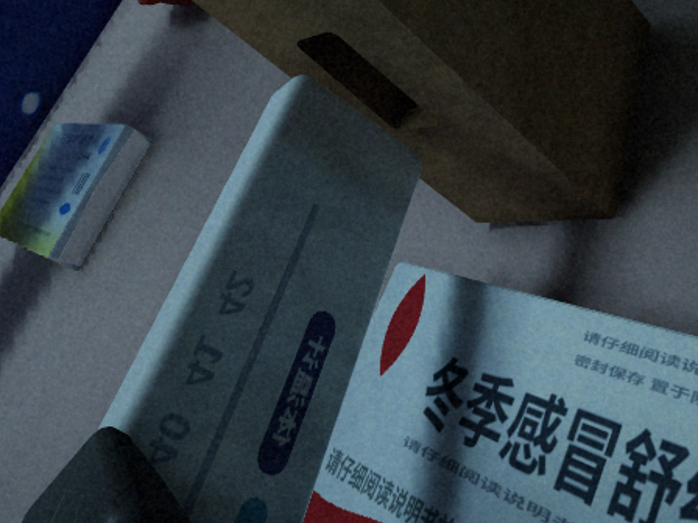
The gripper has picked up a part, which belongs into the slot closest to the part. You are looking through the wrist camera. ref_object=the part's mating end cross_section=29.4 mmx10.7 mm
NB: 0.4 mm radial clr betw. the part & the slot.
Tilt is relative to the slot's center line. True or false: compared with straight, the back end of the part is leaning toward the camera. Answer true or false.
true
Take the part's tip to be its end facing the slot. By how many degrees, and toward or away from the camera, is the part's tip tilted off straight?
10 degrees, away from the camera.
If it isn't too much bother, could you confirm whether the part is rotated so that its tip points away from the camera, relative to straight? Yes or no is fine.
Yes
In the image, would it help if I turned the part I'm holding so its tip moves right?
No
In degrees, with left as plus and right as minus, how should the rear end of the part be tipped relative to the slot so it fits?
-2°
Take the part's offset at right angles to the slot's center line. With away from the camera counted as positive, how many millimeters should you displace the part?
-4 mm
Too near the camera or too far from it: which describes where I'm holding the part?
Too far from it.
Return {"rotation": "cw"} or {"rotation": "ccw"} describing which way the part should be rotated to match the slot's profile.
{"rotation": "cw"}
